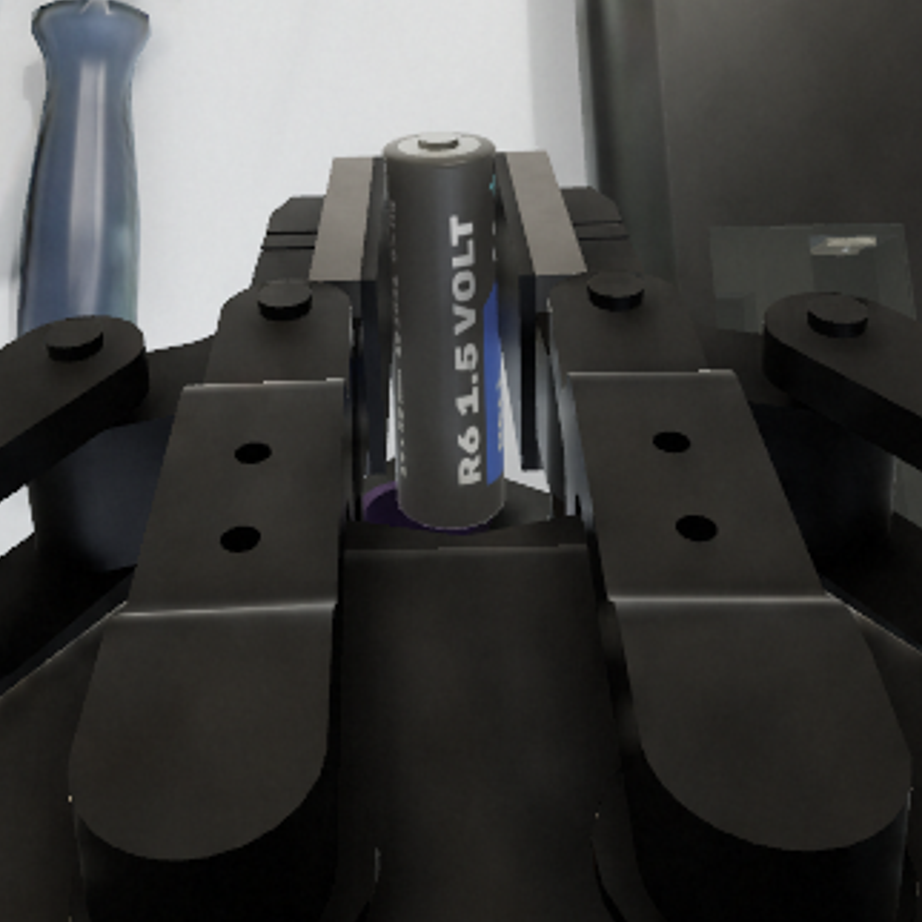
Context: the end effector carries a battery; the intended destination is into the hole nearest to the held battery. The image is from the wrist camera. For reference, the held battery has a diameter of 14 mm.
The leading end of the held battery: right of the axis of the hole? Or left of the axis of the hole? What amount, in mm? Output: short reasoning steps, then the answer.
Leading end at (451, 502), hole at (422, 514)
Gap along the axis ≈ 1.0 mm
Pushed straight in, it lands at (451, 509)
Its miss has a component of 29.1 px right
Scale that way ≈ 7.67 px/mm
Offset = 29.1 / 7.67 = 3.8 mm
Final answer: Right, 3.8 mm
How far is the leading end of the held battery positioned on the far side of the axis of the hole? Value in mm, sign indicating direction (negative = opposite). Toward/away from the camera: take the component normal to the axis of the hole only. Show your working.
Leading end at (451, 502), hole at (422, 514)
Gap along the axis ≈ 1.0 mm
Pushed straight in, it lands at (451, 509)
Its miss has a component of 4.3 px away from the camera
Scale that way ≈ 4.2 px/mm
Offset = 4.3 / 4.2 = 1.0 mm
Final answer: 1.0
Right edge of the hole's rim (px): (480, 513)
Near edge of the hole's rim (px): (422, 547)
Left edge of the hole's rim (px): (364, 515)
